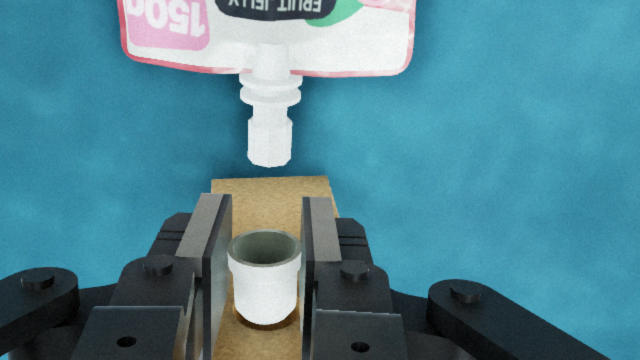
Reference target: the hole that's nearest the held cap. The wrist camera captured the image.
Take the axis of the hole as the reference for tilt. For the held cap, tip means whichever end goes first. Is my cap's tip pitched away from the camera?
No.

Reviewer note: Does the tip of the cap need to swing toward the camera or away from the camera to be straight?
The tip needs to swing 4° away from the camera.

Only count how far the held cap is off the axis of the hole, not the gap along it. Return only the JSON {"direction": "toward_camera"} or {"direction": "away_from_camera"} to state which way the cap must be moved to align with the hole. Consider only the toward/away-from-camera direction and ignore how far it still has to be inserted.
{"direction": "away_from_camera"}
